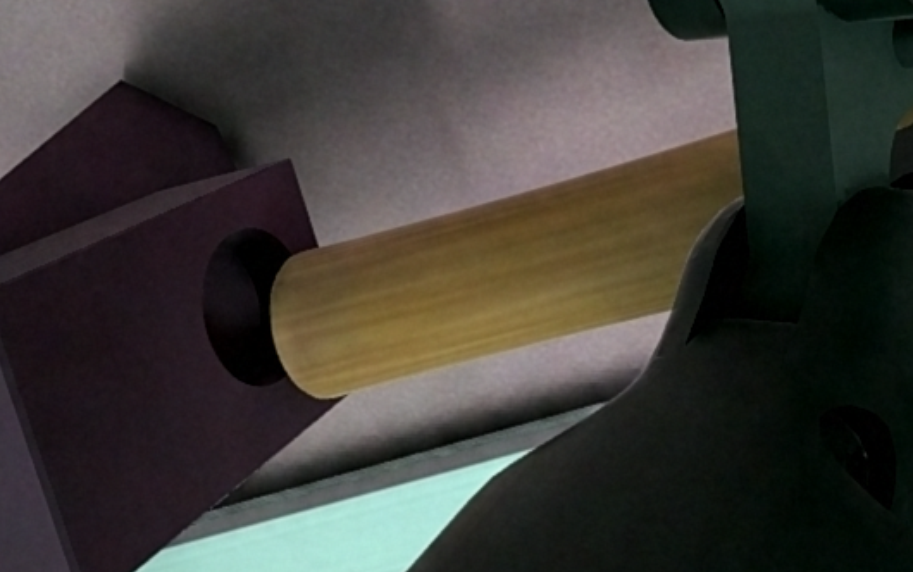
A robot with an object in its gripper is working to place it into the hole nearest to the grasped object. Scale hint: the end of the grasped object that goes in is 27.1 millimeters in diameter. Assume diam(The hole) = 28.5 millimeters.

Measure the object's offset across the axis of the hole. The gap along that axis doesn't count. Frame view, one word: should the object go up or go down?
up

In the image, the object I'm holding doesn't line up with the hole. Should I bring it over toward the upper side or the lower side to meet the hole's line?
upper

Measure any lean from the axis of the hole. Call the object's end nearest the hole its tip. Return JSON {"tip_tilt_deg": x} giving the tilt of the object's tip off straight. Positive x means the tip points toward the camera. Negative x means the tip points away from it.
{"tip_tilt_deg": 6}

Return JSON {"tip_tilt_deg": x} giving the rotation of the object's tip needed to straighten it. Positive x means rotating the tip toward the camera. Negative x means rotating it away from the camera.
{"tip_tilt_deg": -6}

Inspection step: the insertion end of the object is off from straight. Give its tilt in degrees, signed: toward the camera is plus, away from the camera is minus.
6°

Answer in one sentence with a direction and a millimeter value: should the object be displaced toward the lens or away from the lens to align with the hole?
It should be displaced 8.0 mm toward the lens.

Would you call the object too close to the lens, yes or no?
No

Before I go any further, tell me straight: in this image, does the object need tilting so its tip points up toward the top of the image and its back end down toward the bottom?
Yes
